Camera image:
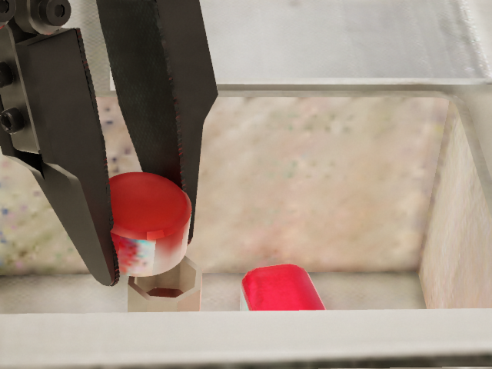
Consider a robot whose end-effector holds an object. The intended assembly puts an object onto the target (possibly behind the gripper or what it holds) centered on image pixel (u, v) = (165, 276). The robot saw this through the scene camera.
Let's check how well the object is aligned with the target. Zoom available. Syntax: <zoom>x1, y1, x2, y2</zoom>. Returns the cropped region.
<zoom>30, 139, 260, 369</zoom>
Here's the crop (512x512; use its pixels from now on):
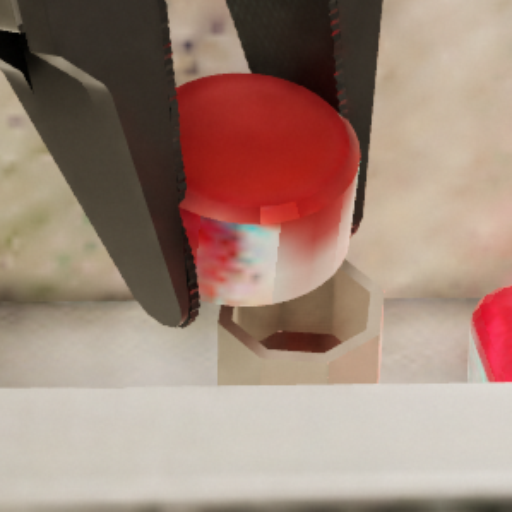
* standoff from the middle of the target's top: 8 mm
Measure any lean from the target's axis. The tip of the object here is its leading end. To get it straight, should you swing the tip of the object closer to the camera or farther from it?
closer
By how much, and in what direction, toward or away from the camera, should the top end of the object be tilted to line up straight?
2° away from the camera
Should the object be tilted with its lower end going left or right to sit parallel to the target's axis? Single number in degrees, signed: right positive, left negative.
+3
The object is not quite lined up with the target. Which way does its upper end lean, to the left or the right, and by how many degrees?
To the right, 3°
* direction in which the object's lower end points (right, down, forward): [-0.11, 0.76, 0.63]
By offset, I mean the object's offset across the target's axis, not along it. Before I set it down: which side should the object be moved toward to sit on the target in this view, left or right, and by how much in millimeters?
Right, 7 millimeters
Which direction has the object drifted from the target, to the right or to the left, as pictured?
It has drifted to the left.
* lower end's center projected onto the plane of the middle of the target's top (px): (236, 294)
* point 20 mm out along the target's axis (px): (304, 155)
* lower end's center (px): (237, 233)
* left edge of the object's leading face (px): (124, 226)
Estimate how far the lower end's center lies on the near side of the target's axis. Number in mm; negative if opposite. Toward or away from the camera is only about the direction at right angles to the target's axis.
-2
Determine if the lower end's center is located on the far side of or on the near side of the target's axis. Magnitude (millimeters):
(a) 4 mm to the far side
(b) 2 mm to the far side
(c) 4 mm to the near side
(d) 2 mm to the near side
b
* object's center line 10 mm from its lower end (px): (244, 159)
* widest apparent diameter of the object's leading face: 225 px
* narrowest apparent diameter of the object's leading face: 150 px
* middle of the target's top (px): (300, 305)
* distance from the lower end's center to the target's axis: 7 mm
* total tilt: 4 degrees
